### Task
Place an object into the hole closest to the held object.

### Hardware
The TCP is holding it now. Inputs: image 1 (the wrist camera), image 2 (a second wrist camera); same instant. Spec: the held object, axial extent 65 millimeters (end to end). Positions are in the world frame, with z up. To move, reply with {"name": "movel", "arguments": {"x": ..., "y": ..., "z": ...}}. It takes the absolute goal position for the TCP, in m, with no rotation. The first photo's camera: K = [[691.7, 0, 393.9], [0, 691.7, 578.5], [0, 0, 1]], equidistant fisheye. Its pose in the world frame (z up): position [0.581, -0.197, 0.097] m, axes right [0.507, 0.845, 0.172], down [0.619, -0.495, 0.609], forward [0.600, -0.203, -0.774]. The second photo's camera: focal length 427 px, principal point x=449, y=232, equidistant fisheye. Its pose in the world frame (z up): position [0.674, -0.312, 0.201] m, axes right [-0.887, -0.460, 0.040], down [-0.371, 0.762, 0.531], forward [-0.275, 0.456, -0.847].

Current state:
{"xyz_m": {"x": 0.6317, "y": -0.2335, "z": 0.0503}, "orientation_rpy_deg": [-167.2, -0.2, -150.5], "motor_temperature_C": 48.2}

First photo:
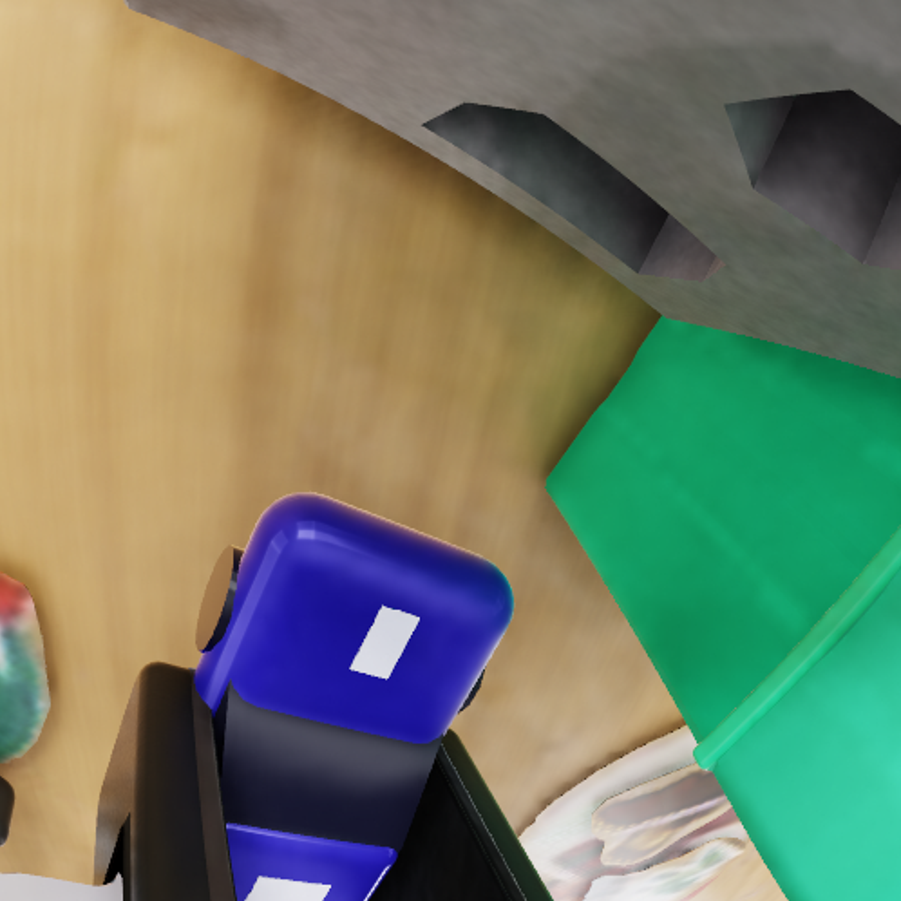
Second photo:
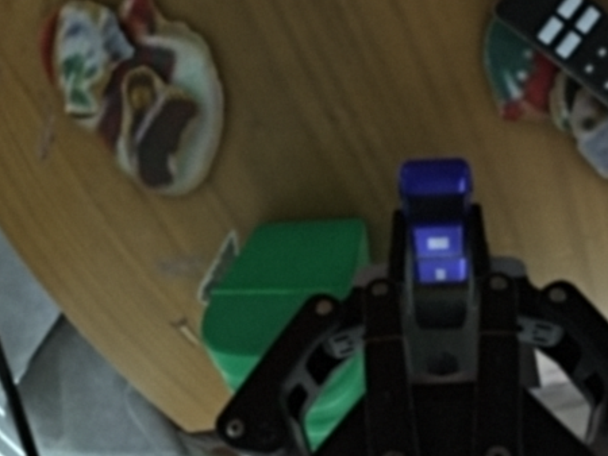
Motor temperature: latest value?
48.2 C
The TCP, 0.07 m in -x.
{"name": "movel", "arguments": {"x": 0.5617, "y": -0.2335, "z": 0.0503}}
